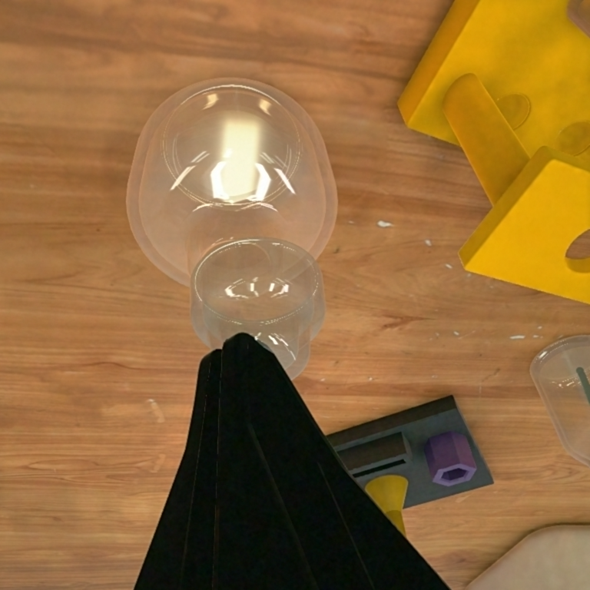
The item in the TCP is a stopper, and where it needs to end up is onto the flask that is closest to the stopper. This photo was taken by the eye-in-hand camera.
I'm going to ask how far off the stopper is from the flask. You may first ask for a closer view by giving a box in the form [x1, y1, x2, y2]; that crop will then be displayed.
[100, 130, 360, 390]
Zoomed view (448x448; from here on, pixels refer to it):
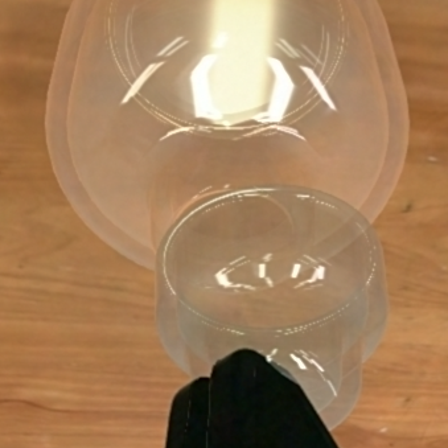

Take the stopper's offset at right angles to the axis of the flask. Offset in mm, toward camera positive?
8.2 mm

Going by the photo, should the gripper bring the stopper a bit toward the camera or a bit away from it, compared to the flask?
A bit away from the camera, 8.2 mm.

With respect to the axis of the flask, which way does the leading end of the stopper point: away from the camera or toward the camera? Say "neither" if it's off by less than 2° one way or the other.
toward

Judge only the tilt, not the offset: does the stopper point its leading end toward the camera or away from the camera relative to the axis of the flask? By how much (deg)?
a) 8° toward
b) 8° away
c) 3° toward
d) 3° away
c

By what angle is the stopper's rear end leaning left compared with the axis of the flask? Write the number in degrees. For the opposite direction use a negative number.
0
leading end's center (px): [270, 264]
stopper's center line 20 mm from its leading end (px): [275, 356]
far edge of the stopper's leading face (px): [271, 335]
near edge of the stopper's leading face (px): [267, 180]
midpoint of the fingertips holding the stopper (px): [280, 419]
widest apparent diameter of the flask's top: 158 px
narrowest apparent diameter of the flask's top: 114 px
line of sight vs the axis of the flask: 43°
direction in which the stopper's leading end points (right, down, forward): [-0.09, -0.75, 0.66]
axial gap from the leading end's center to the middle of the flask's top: 14.5 mm
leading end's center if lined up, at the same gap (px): [235, 298]
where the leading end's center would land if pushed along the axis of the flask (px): [266, 208]
